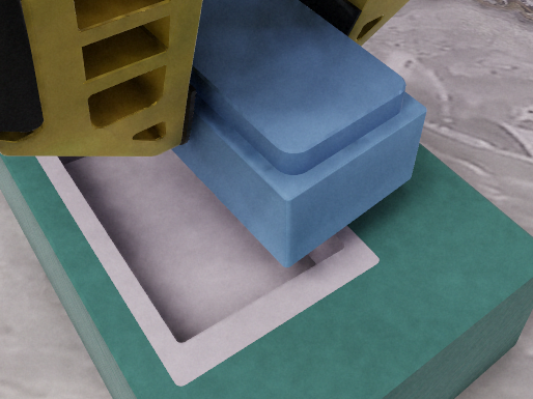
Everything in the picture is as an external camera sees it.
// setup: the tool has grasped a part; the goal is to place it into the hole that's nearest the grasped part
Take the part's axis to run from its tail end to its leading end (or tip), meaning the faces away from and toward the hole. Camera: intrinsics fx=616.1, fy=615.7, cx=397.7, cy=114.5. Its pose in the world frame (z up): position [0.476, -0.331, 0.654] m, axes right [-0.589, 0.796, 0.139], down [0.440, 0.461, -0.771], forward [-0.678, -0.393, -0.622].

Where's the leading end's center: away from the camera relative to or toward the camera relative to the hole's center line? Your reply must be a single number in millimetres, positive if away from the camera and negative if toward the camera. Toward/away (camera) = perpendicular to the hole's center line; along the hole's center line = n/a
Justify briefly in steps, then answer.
Leading end at [249, 122], hole at [182, 181]
Gap along the axis ≈ 12.5 mm
Pushed straight in, it lands at [249, 166]
Its miss has a component of 9.2 px away from the camera
Scale that way ≈ 3.31 px/mm
Offset = 9.2 / 3.31 = 2.8 mm
Final answer: 2.8

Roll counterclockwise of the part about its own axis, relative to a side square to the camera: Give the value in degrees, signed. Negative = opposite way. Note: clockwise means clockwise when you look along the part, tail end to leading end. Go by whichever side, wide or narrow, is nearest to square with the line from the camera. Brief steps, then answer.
Across its leading end, its midline runs from [180, 159] to [308, 90]
Square to the camera, that would run from [167, 126] to [326, 118]
So it's rolled about 34° counterclockwise
Final answer: 34

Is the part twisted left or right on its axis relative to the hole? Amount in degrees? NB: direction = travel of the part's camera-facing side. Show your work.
Across its leading end, its midline runs from [180, 159] to [308, 90]
Matched to the hole, that would run from [176, 155] to [312, 94]
So it's rolled about 5° right
Final answer: right, 5 deg

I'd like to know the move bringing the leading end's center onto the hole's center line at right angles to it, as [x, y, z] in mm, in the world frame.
[12.7, -6.5, 0.0]

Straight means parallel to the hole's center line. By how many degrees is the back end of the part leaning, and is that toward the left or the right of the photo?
2°, toward the left.

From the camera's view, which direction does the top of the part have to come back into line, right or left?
Right

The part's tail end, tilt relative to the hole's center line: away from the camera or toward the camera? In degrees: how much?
toward, 5 deg

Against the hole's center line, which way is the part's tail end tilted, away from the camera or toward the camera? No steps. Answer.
toward

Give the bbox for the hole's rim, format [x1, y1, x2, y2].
[35, 74, 346, 345]

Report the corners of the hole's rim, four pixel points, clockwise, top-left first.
[35, 122], [183, 74], [346, 246], [179, 345]

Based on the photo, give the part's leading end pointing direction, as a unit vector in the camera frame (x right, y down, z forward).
[-0.14, 0.71, 0.69]

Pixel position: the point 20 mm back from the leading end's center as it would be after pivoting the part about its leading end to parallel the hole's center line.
[247, 40]

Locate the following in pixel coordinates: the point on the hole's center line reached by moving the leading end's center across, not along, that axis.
[177, 136]
